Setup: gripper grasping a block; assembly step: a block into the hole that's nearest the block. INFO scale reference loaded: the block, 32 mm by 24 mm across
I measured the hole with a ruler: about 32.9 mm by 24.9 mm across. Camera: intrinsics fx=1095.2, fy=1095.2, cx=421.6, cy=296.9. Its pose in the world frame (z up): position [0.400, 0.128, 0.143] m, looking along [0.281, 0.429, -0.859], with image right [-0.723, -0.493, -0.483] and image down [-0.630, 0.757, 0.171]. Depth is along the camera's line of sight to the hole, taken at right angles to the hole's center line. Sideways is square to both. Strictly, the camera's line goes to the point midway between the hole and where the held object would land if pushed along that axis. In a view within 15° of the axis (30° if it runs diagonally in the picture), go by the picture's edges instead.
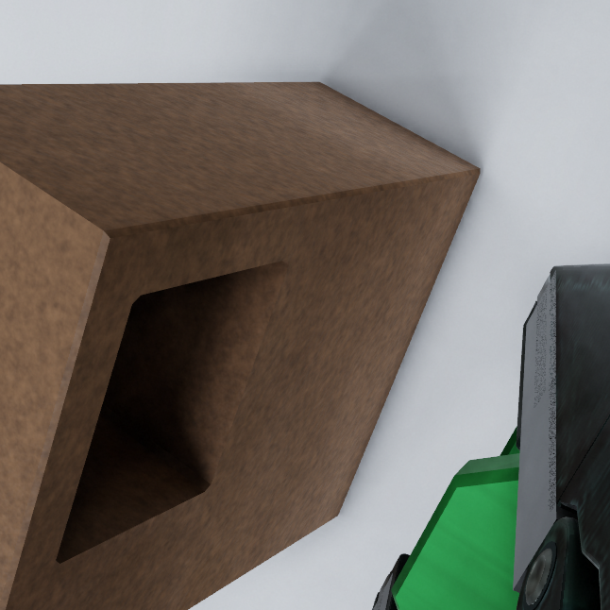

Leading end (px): (473, 480)
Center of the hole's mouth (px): (177, 406)
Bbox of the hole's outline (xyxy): [53, 258, 291, 566]
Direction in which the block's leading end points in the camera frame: [-0.81, -0.53, 0.24]
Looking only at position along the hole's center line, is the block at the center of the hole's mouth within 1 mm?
No
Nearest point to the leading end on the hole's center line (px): (421, 583)
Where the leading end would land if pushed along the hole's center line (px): (215, 308)
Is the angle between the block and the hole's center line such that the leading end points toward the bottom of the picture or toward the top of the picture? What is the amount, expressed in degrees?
Up, 0.9 degrees
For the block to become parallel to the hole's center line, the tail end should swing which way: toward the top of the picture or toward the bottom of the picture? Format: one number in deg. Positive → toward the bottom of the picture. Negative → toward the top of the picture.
-0.9
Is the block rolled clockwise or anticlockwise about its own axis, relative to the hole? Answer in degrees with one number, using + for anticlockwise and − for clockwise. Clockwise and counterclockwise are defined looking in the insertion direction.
3.8
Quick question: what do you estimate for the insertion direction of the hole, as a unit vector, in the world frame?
[0.98, 0.18, 0.00]
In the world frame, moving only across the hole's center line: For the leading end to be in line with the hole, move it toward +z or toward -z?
+z
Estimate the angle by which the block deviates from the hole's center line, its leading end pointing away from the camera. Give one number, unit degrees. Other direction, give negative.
-6.9
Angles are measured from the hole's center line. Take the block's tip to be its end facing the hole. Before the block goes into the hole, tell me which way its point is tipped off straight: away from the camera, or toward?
Toward
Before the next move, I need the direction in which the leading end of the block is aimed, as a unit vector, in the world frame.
[0.99, 0.10, 0.09]
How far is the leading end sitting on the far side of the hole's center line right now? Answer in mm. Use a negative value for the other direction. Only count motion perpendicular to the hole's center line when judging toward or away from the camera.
-5.9
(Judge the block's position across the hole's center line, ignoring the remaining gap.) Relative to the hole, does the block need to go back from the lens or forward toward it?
Back from the lens, 5.9 mm.
